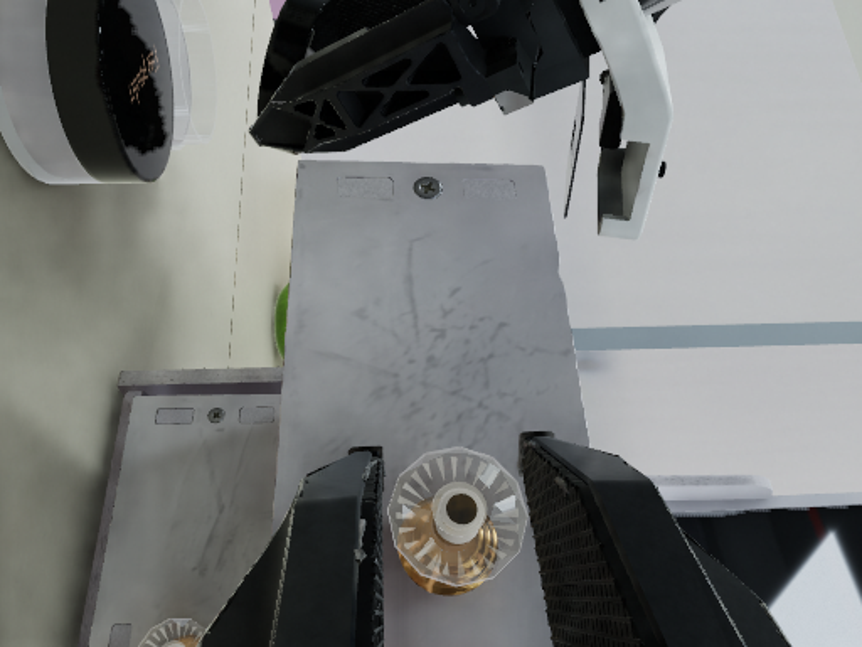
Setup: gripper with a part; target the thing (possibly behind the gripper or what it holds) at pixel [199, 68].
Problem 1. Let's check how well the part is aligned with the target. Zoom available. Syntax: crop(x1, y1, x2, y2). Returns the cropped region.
crop(90, 0, 350, 260)
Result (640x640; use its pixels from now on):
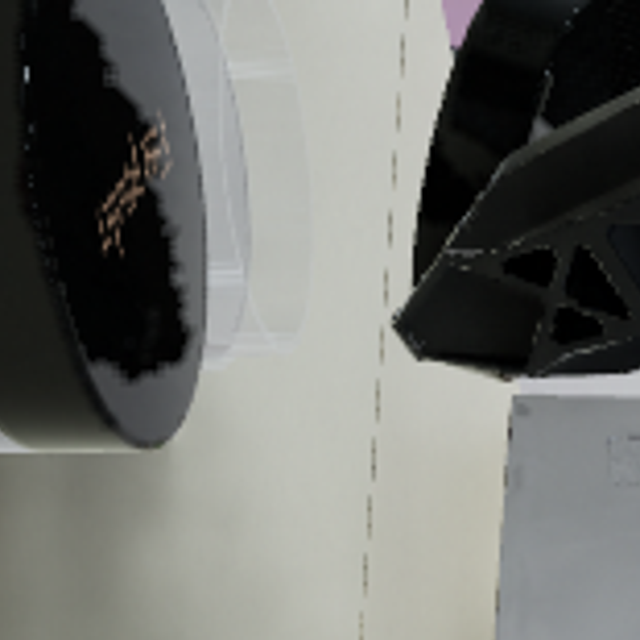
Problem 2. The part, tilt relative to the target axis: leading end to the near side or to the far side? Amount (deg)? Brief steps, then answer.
If it were straight, the part would be seen about 82° from end-on
It's seen about 76° from end-on
Its rear end leans 82 - 76 = 6° to the near side, so its leading end points to the far side
=> 6° to the far side
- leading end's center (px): (476, 171)
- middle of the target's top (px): (270, 168)
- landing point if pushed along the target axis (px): (282, 173)
